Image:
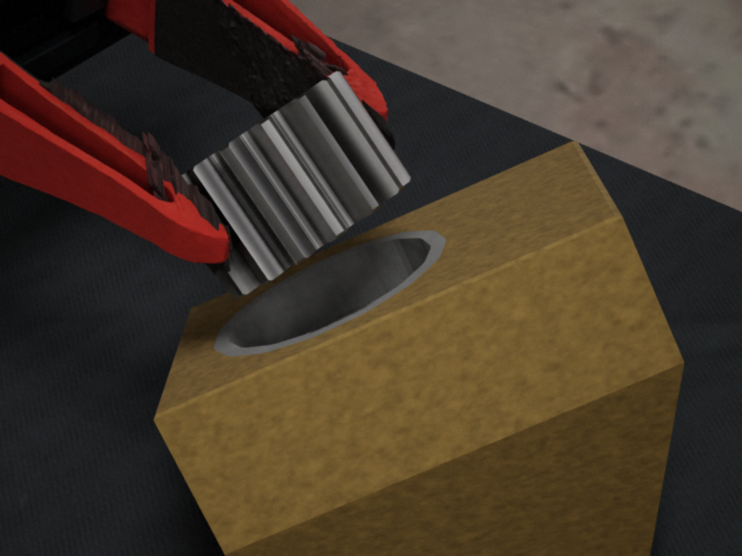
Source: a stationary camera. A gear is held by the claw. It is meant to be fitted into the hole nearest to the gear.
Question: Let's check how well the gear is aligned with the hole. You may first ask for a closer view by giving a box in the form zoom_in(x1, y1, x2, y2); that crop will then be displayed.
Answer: zoom_in(100, 20, 540, 460)
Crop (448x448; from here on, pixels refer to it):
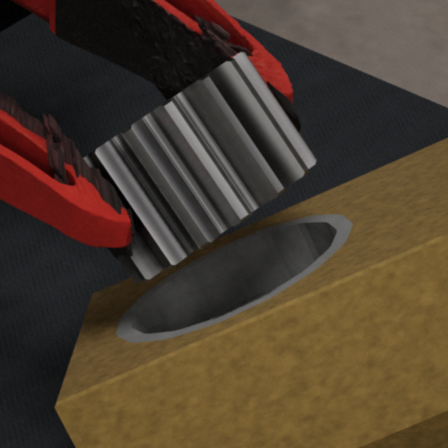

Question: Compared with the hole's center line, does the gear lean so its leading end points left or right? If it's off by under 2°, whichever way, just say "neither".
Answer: right

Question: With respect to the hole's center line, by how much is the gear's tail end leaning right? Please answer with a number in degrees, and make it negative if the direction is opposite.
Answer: -8

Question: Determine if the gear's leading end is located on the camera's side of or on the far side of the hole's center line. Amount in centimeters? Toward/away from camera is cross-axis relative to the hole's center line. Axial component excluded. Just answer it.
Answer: 0.2 cm to the camera's side

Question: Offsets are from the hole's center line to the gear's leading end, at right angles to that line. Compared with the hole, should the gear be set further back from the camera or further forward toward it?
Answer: Further back

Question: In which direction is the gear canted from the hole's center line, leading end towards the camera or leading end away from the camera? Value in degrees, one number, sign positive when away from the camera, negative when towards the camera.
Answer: -9
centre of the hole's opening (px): [233, 275]
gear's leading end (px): [226, 222]
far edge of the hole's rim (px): [221, 250]
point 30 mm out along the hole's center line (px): [167, 139]
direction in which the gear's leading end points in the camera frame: [0.56, 0.82, 0.11]
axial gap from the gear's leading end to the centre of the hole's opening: 1.1 cm
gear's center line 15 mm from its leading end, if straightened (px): [193, 153]
